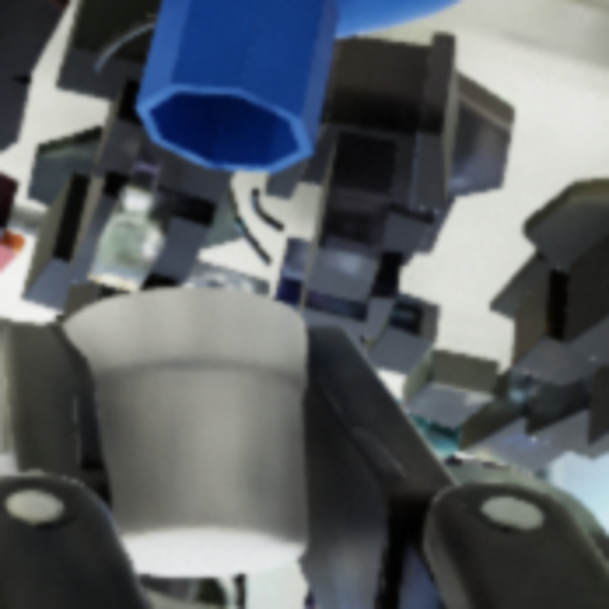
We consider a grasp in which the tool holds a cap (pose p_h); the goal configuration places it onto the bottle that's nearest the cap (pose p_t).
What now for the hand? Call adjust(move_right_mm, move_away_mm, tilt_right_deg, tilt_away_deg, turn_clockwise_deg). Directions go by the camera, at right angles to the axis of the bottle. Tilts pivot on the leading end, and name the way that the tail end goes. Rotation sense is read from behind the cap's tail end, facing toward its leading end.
adjust(-0.2, -0.1, -15, 1, 0)
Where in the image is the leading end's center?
(181, 331)
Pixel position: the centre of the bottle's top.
(223, 130)
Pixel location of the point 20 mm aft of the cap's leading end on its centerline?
(195, 524)
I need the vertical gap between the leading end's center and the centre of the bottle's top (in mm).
24.5 mm
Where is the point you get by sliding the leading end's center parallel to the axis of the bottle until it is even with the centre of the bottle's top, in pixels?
(225, 131)
